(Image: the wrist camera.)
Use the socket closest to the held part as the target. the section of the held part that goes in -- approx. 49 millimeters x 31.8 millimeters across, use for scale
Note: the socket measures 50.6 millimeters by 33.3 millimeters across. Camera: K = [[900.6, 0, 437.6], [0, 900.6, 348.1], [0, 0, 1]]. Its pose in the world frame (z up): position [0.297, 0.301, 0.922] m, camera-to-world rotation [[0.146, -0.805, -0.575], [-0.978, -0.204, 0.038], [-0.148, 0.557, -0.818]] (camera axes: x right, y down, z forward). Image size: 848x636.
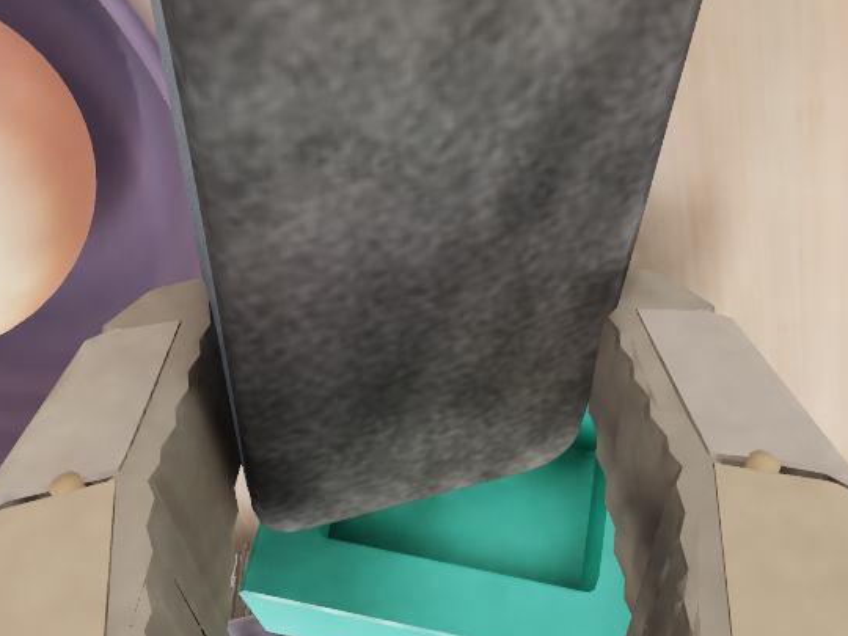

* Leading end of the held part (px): [392, 422]
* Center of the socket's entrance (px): [472, 475]
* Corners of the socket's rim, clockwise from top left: [358, 368], [617, 420], [597, 594], [315, 535]
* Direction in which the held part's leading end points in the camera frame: [-0.05, 0.65, 0.76]
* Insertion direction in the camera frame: [-0.06, 0.44, 0.90]
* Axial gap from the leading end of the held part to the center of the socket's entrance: 24.7 mm
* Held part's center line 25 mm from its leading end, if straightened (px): [394, 354]
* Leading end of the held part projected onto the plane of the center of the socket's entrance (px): [391, 471]
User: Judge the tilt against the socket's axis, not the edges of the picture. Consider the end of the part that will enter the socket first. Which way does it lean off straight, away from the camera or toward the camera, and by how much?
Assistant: Toward the camera, 14.4°
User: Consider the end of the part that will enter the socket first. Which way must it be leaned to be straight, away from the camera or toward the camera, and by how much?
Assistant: Away from the camera, 14.4°
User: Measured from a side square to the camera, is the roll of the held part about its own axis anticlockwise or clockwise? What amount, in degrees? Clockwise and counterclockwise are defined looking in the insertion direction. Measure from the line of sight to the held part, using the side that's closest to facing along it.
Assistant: 18.1° anticlockwise
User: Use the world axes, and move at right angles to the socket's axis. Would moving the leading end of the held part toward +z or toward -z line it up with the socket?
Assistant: -z
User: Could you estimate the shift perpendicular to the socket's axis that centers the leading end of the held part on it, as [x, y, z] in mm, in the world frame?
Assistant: [1.1, -14.7, -2.0]
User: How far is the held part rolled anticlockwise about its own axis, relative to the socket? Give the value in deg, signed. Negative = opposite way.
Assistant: 29.0
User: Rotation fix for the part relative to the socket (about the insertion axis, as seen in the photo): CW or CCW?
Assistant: CW
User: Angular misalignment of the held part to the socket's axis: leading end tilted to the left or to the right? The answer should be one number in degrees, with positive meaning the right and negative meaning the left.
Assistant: 2.2
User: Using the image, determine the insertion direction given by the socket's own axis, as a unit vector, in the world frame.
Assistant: [-0.88, 0.00, -0.48]
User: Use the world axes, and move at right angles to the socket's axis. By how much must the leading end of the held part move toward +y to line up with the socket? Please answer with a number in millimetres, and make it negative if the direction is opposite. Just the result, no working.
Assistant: -14.7
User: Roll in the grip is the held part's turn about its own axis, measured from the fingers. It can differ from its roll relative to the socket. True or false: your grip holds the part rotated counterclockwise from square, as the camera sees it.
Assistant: True
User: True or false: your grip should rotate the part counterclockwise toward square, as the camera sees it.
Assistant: False
